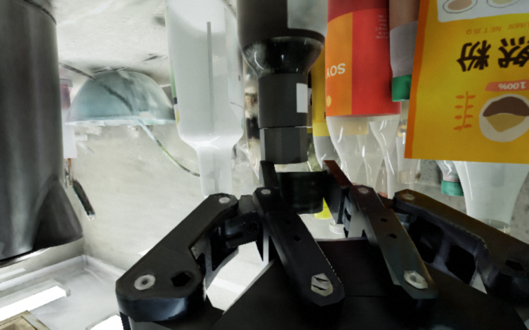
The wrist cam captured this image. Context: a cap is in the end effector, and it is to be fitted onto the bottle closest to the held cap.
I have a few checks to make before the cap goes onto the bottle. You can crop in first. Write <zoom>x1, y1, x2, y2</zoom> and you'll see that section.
<zoom>250, 120, 380, 250</zoom>
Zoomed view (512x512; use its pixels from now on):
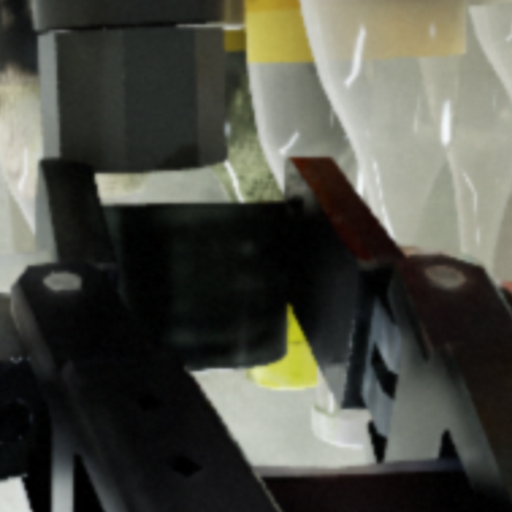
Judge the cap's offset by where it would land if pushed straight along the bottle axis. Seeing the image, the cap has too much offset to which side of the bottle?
The right
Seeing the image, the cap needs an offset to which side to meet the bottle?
The left
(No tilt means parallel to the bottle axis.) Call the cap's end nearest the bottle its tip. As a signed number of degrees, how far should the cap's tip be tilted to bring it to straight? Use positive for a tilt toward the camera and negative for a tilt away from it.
+7°
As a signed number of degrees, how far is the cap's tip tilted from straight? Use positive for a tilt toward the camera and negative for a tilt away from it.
-7°
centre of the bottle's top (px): (134, 164)
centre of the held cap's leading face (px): (179, 202)
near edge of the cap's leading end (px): (181, 202)
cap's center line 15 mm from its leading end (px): (181, 298)
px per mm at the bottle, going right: 6.4
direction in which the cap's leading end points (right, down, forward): [-0.02, -1.00, 0.02]
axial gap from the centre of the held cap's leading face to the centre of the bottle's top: 6.3 mm
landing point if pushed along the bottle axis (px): (177, 162)
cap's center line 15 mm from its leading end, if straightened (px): (182, 296)
